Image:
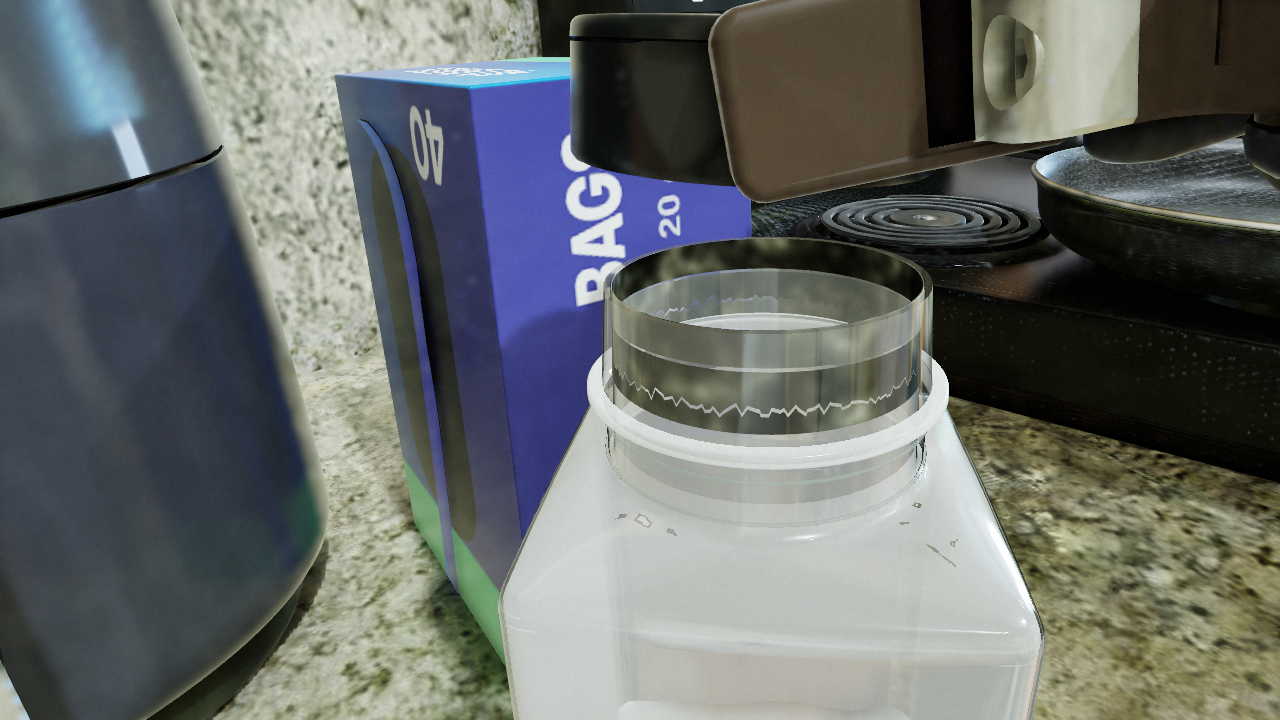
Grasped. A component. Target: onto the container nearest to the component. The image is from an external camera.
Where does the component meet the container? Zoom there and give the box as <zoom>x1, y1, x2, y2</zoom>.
<zoom>590, 0, 1280, 690</zoom>
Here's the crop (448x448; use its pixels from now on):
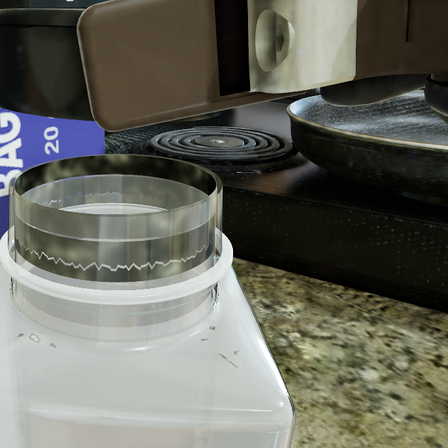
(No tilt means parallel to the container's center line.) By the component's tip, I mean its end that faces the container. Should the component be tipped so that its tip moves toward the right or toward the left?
Its tip should move toward the right.
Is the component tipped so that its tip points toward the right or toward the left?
Its tip points toward the left.
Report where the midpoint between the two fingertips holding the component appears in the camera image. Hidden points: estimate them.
(65, 64)
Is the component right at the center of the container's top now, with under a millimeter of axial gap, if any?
no
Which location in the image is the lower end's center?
(102, 102)
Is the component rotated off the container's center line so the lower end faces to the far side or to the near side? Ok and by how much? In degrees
near side, 1°
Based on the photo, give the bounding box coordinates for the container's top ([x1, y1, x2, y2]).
[8, 153, 222, 216]
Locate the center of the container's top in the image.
(112, 179)
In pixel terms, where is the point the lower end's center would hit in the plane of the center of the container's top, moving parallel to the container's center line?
(102, 169)
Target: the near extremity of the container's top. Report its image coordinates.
(113, 217)
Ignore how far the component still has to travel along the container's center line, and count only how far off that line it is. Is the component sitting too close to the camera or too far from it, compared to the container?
Too far
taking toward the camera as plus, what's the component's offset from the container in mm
-9 mm
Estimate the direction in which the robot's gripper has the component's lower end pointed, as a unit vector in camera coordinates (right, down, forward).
[-0.03, 0.93, 0.38]
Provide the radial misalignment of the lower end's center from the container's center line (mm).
9 mm
